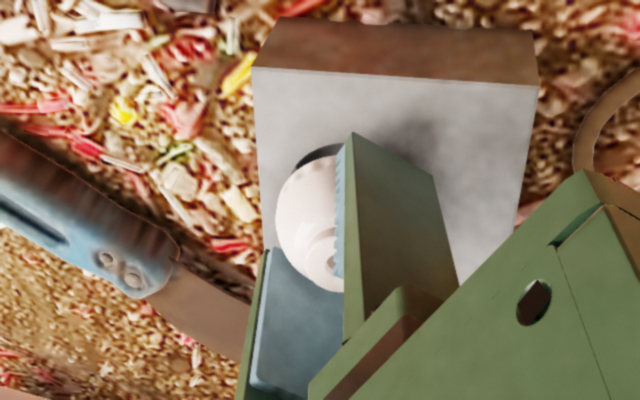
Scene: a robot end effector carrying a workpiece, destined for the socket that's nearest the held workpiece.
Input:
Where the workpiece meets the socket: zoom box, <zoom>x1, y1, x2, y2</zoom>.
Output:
<zoom>210, 40, 490, 320</zoom>
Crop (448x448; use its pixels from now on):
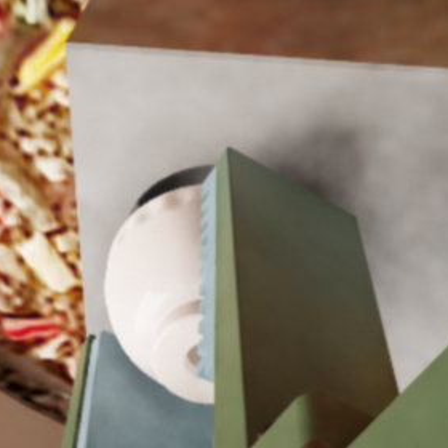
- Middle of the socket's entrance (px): [229, 258]
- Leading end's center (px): [212, 272]
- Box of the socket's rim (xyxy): [122, 164, 340, 343]
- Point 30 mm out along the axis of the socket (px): [201, 376]
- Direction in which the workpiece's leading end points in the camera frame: [0.04, -0.57, 0.82]
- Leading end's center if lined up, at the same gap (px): [225, 274]
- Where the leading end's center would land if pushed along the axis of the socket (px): [216, 256]

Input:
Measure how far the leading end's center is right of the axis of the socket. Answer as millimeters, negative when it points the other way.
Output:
-2.2

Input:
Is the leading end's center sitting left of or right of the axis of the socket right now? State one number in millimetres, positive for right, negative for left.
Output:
-2.2

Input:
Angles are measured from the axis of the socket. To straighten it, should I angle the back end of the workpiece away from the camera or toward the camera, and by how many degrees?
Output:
Away from the camera, 2 degrees

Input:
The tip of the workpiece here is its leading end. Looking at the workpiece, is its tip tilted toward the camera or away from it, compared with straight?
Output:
away

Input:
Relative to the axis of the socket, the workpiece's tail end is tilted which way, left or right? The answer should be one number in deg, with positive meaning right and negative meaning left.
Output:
7
